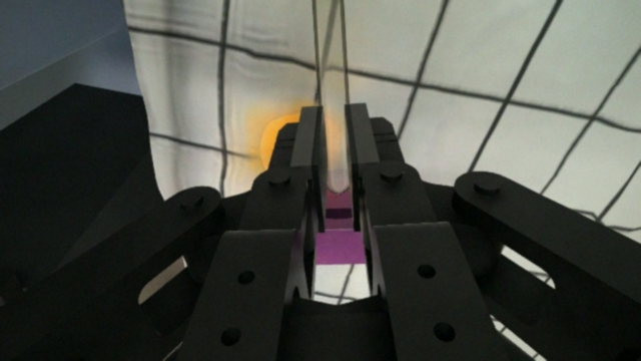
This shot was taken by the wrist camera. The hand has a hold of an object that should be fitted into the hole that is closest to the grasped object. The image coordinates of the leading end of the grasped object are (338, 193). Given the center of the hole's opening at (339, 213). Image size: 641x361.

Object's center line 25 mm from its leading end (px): (335, 126)
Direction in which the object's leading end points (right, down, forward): [0.07, 0.92, 0.40]
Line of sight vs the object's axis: 64°
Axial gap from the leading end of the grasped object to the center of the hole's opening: 14 mm
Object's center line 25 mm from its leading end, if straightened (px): (335, 133)
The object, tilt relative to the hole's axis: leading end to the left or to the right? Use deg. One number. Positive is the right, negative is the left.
0
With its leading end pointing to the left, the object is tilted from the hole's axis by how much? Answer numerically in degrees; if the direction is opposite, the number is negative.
0
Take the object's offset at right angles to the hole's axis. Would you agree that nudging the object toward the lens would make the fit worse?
Yes
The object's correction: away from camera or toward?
Away from the camera.
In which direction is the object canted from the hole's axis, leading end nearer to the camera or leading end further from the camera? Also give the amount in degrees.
13° nearer
